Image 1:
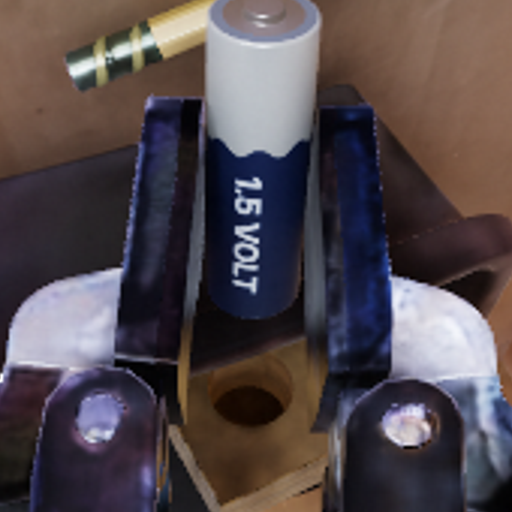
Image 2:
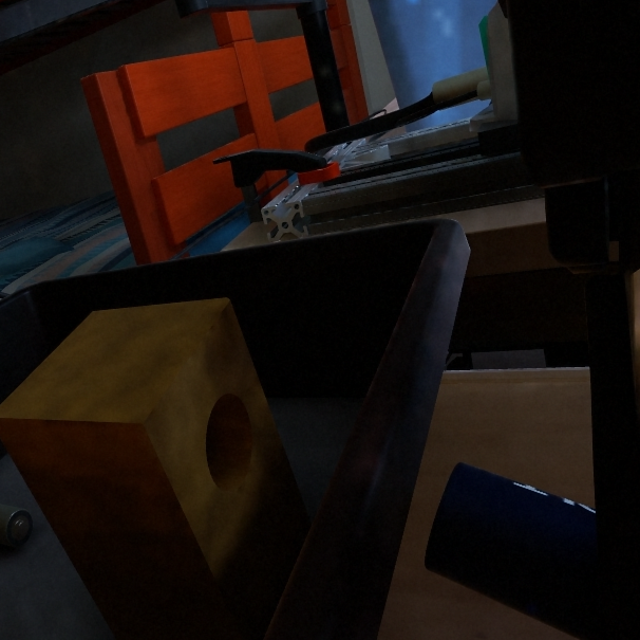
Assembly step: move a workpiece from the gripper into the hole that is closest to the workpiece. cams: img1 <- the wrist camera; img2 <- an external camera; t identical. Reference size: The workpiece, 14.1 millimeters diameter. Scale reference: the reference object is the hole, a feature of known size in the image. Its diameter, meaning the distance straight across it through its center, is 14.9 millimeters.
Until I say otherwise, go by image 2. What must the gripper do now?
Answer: Tilt the workpiece's back end 18 deg toward the top of the picture and 5 deg toward the viewer, pivoting on its leading end. Shift the workpiece 7.2 mm toward the top of the picture and 2.6 mm toward the viewer. Then slide it straight in.

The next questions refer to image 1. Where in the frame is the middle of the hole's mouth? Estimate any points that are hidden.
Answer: (250, 387)

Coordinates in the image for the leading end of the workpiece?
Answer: (252, 286)

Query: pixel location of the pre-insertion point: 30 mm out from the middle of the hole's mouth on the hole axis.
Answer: (255, 329)

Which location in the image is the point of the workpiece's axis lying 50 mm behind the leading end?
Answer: (264, 7)

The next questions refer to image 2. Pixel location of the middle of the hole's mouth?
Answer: (230, 442)

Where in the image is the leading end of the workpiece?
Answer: (441, 514)

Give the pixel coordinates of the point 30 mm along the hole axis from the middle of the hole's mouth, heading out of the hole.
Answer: (445, 454)

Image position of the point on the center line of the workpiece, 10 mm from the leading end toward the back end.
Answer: (533, 551)

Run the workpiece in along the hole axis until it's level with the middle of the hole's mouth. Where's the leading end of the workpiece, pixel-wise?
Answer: (236, 491)

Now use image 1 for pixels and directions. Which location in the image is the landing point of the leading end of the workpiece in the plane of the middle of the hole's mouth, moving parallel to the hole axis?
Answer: (248, 348)
